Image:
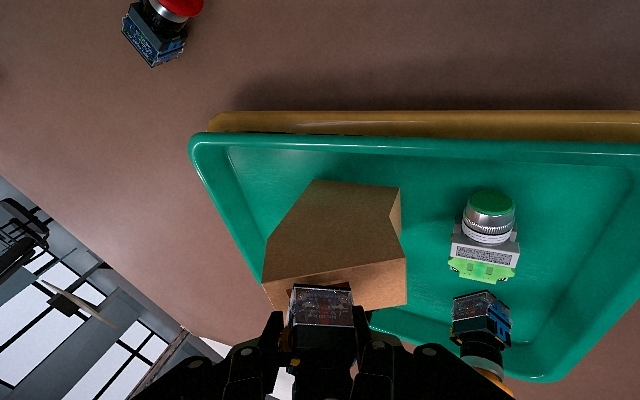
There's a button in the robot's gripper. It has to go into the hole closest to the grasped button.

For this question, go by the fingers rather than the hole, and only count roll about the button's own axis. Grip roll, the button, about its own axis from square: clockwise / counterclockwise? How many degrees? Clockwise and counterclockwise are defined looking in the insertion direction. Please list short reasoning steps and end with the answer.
Across its leading end, its midline runs from (290, 297) to (344, 301)
Square in the fingers, that would run from (290, 302) to (345, 297)
So it's rolled about 16° clockwise
Final answer: clockwise, 16 degrees
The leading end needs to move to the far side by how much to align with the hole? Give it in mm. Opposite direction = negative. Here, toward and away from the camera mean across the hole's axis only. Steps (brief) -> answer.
Leading end at (318, 299), hole at (321, 298)
Gap along the axis ≈ 4.2 mm
Pushed straight in, it lands at (317, 293)
Its miss has a component of 4.8 px to the near side
Scale that way ≈ 0.95 px/mm
Offset = 4.8 / 0.95 = 5.1 mm
Final answer: 5.1
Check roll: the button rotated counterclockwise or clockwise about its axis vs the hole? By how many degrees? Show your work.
Across its leading end, its midline runs from (290, 297) to (344, 301)
Matched to the hole, that would run from (290, 304) to (345, 295)
So it's rolled about 23° clockwise
Final answer: clockwise, 23 degrees
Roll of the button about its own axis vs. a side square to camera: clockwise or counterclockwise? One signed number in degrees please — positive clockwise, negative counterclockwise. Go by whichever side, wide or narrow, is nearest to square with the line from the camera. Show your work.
Across its leading end, its midline runs from (290, 297) to (344, 301)
Square to the camera, that would run from (290, 301) to (345, 297)
So it's rolled about 13° clockwise
Final answer: 13
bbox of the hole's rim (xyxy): [285, 278, 354, 316]
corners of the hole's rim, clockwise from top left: (285, 289), (348, 278), (354, 306), (297, 316)
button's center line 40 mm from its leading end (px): (322, 370)
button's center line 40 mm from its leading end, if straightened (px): (322, 370)
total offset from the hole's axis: 5.5 mm
